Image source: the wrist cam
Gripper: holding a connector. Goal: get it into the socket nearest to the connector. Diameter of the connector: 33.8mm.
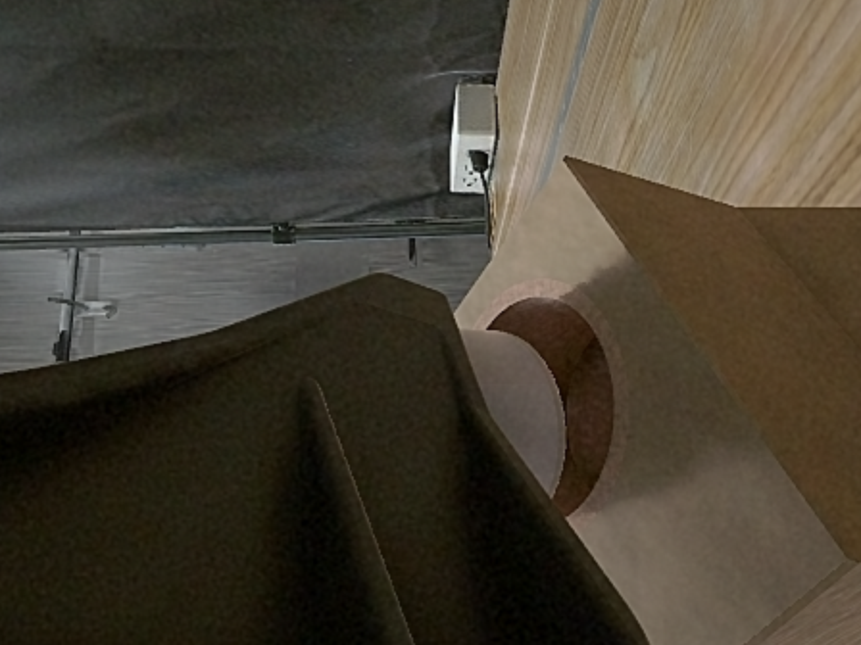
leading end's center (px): [495, 431]
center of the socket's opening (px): [530, 409]
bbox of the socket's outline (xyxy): [461, 296, 614, 526]
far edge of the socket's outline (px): [460, 408]
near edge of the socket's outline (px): [614, 410]
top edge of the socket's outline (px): [533, 296]
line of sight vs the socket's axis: 48°
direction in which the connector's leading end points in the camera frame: [0.73, 0.09, 0.68]
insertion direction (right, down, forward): [0.75, 0.14, 0.64]
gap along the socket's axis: 1.9 mm
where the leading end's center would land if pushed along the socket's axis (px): [503, 432]

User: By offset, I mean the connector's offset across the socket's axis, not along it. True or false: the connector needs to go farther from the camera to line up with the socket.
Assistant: False

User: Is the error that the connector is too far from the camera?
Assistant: Yes

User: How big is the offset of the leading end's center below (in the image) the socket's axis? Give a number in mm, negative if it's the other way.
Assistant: 3.9

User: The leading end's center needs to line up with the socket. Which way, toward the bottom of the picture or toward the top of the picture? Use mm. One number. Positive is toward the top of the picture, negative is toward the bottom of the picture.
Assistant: 3.9

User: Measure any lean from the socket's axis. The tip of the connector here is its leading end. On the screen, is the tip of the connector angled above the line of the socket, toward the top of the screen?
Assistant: Yes

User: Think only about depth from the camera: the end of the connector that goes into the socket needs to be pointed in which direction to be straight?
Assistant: Toward the camera
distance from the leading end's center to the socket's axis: 7.5 mm
